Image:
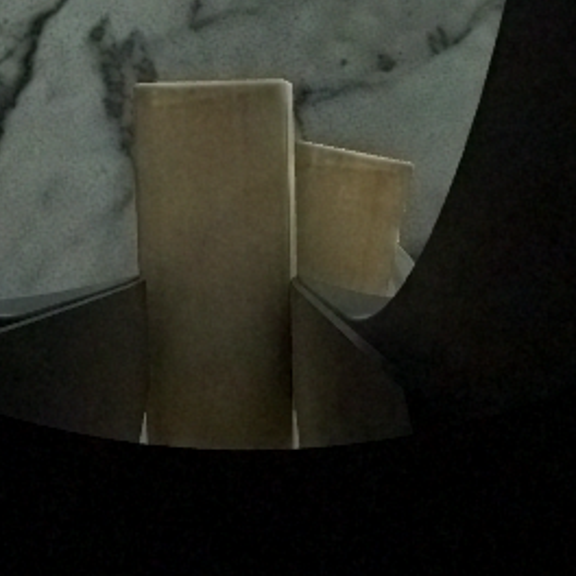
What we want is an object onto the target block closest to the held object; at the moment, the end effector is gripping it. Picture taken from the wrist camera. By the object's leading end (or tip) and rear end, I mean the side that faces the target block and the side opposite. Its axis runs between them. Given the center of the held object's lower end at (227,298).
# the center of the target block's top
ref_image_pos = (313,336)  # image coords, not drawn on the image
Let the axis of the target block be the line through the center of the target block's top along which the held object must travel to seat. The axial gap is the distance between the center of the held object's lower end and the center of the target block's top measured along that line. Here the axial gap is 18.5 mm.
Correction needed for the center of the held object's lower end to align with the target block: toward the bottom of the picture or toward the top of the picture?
down
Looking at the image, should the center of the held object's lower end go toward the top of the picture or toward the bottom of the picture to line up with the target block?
down
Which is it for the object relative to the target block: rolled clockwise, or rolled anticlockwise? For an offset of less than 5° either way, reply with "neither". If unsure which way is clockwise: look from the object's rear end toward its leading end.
anticlockwise
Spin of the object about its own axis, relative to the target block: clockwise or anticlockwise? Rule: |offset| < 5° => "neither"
anticlockwise
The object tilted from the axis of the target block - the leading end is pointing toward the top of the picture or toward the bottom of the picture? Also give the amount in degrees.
10.0° up
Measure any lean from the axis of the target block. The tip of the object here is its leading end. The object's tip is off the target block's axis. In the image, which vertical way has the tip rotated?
Up
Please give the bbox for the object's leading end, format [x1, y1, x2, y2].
[153, 81, 299, 490]
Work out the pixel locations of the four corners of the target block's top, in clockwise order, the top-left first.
(293,137), (416,162), (329,524), (208,494)
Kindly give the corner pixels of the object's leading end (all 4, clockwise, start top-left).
(153,85), (292,81), (299,490), (169,484)
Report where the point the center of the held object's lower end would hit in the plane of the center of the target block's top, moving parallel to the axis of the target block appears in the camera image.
(243,292)
